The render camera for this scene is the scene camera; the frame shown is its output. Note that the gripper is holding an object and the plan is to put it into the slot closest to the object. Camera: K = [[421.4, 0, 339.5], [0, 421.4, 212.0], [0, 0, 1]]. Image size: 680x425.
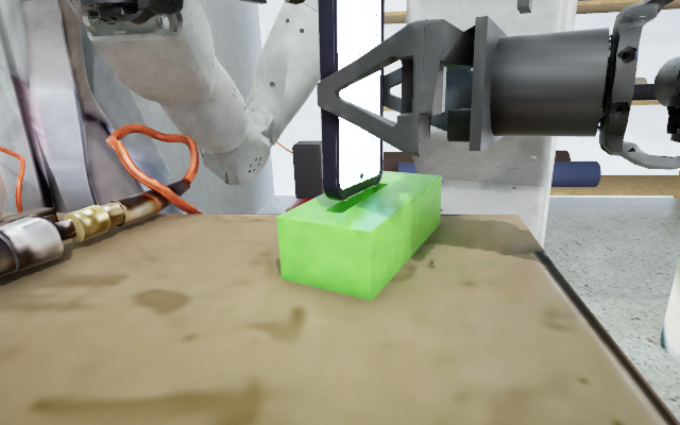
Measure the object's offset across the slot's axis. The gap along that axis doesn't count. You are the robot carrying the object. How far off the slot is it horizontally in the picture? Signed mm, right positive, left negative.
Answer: -3 mm

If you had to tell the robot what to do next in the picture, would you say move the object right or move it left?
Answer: I'd say move it right.

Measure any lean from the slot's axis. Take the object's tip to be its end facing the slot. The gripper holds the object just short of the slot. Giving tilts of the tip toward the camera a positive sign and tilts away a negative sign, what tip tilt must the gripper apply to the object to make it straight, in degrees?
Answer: -3.3°

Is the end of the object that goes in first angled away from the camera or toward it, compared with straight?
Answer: toward
